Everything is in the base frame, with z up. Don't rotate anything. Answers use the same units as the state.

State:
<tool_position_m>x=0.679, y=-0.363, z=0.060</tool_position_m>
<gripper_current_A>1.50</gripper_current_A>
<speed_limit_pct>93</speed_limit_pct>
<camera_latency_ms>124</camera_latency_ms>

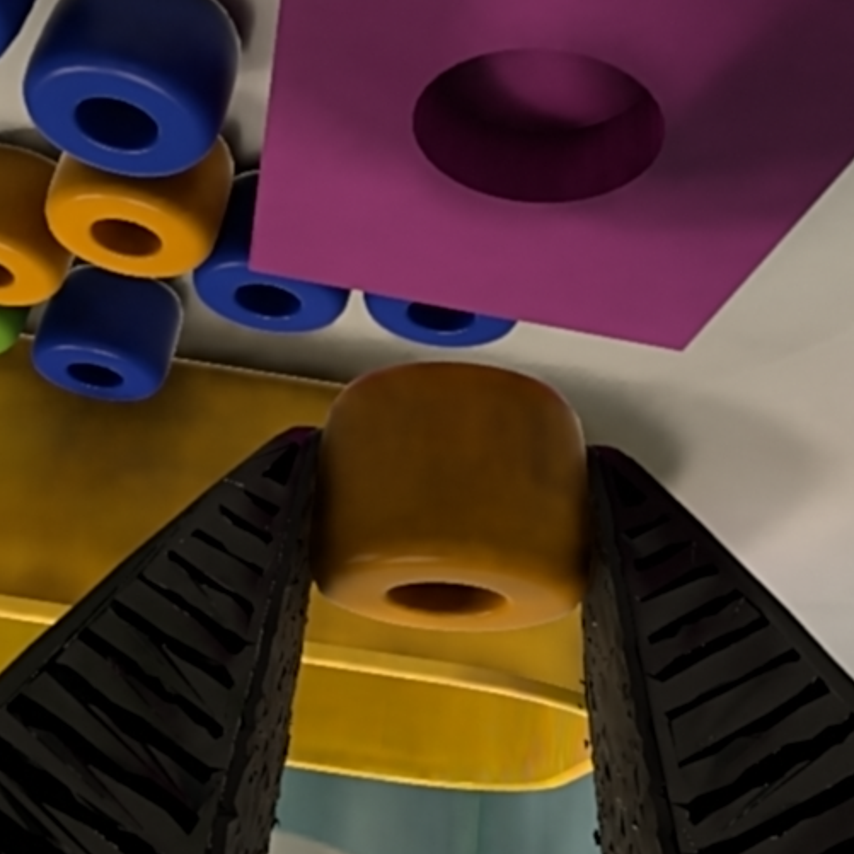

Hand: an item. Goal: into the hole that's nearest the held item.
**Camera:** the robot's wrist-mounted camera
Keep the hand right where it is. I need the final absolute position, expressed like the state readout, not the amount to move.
x=0.679, y=-0.363, z=0.060
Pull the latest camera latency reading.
124 ms
